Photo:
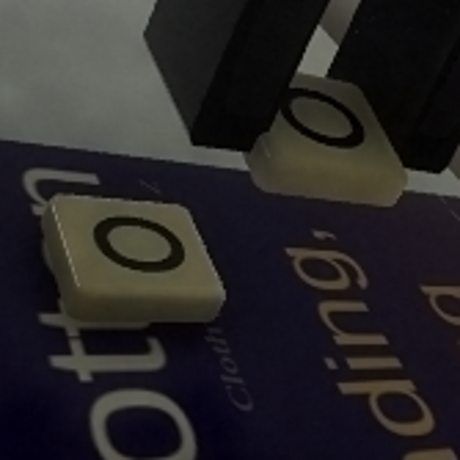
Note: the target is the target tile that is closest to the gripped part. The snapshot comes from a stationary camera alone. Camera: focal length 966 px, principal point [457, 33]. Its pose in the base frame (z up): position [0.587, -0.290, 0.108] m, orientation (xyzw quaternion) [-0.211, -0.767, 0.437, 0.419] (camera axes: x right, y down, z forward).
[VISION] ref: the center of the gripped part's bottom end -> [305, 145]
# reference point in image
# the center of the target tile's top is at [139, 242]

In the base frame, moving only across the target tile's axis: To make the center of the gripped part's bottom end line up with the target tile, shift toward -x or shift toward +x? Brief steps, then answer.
Move to the right ≈ -12.9 mm, along [-0.64, 0.77, 0.00]
Move further from the camera ≈ 1.9 mm, along [-0.77, -0.64, 0.00]
x: -12.9 × -0.64 + 1.9 × -0.77 = 6.8 mm
=> +x
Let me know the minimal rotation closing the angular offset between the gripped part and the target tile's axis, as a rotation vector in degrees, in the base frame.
[6, -3, 0]
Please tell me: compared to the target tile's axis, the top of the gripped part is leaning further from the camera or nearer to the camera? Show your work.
If it were straight, the gripped part would be seen about 65° from end-on
It's seen about 59° from end-on
Its top leans 65 - 59 = 6° nearer to the camera, so its lower end points further from the camera
=> Nearer
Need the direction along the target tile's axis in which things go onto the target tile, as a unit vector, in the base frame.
[0.00, 0.00, -1.00]
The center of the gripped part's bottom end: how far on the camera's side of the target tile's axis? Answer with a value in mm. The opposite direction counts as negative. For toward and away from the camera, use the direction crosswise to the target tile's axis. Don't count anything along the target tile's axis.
1.9
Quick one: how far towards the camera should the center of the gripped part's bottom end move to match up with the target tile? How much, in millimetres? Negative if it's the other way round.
-1.9
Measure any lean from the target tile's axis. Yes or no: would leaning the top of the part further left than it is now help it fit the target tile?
yes
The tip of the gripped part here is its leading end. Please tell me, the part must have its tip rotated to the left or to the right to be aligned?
To the right.
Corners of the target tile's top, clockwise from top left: [48, 188], [188, 202], [232, 297], [79, 293]
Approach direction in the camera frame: [-0.46, 0.85, 0.27]
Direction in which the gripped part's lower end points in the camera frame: [-0.51, 0.79, 0.35]
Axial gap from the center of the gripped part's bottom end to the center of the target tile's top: 22.7 mm
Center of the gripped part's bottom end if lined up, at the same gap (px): [209, 93]
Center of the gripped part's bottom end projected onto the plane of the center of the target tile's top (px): [230, 291]
